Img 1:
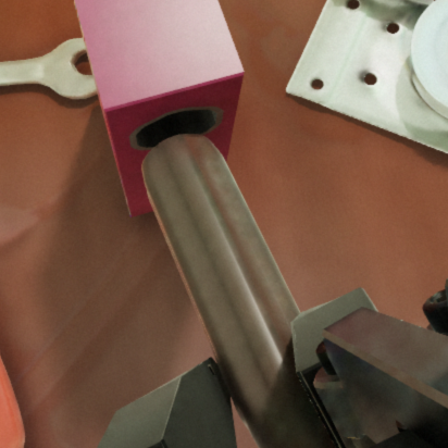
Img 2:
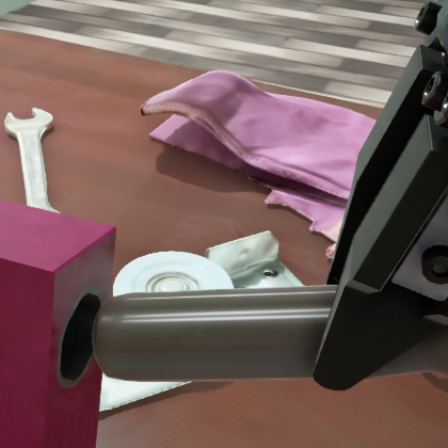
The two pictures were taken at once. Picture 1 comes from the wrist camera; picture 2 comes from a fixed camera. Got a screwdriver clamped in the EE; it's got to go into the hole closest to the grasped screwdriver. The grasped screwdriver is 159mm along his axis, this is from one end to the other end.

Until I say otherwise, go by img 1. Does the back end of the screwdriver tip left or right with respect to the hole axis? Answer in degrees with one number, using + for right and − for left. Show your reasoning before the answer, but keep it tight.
Leading end at (173, 150)
50 mm back along its center line: (258, 339)
If it were straight, that would be at (237, 360)
The difference has a component of 26.2 px right
At about 4.79 px/mm, that's 26.2 / 4.79 = 5.5 mm
Its back end leans asin(5.5 / 50) = 6° that way, so its leading end points left
=> 6
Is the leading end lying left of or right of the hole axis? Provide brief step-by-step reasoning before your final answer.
Leading end at (173, 150), hole at (176, 129)
Gap along the axis ≈ 6.1 mm
Pushed straight in, it lands at (166, 128)
Its miss has a component of 9.7 px left
Scale that way ≈ 3.98 px/mm
Offset = 9.7 / 3.98 = 2.4 mm
=> Left
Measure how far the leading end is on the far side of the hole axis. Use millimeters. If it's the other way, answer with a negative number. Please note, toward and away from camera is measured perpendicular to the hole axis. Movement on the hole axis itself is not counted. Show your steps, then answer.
Img 1: leading end at (173, 150), hole at (176, 129)
Img 2: leading end at (100, 338), hole at (81, 337)
Let g be the gap along the axis, d the offset away from img 1's camera, and s the offset to the right in img 1
s ≈ -2.4 mm
In img 1 it looks 4.7 mm out along the axis: 0.94 g + 0.34 d = 4.7
In img 2 it looks -0.9 mm across the axis (down is positive): 0.8 d - 0.6 s = -0.9
Solving: g = 6.1 mm, d = -2.9 mm
=> -2.9
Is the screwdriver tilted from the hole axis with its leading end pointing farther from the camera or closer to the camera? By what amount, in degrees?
16° farther
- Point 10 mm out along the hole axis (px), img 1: (188, 165)
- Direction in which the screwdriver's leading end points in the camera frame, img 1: [-0.34, -0.69, 0.64]
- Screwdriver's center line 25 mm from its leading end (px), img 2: (205, 335)
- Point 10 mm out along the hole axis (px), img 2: (119, 348)
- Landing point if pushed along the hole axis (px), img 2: (77, 331)
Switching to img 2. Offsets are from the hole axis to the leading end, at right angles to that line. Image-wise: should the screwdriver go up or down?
Down
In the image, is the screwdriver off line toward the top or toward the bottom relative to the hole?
Toward the top
